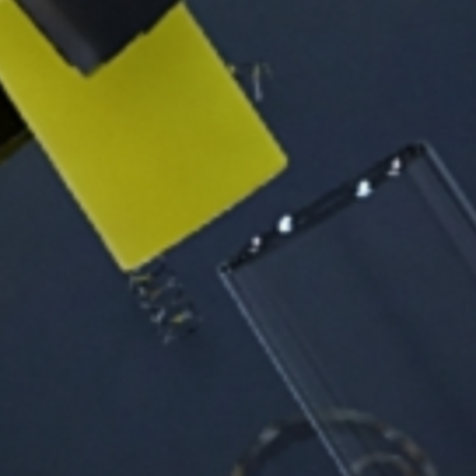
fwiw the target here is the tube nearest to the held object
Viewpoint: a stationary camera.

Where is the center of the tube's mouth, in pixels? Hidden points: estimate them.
(320, 203)

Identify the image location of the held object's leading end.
(207, 218)

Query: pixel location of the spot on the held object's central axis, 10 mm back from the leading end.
(138, 113)

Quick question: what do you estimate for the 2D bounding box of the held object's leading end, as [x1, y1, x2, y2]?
[125, 164, 289, 273]

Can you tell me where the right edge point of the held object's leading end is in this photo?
(290, 163)

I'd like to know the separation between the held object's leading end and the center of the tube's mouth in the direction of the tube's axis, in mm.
3

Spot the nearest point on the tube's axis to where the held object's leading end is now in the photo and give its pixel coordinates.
(295, 165)

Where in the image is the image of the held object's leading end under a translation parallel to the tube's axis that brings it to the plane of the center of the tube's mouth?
(230, 254)

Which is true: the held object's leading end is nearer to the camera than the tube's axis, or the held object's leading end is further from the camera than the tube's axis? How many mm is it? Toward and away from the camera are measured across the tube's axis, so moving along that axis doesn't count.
Hard to tell from this view: somewhere between 4 mm nearer and 16 mm further. A closer look or another angle would help.

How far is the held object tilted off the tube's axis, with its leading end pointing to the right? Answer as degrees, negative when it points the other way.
1.4

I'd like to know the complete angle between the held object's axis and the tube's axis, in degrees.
1.4
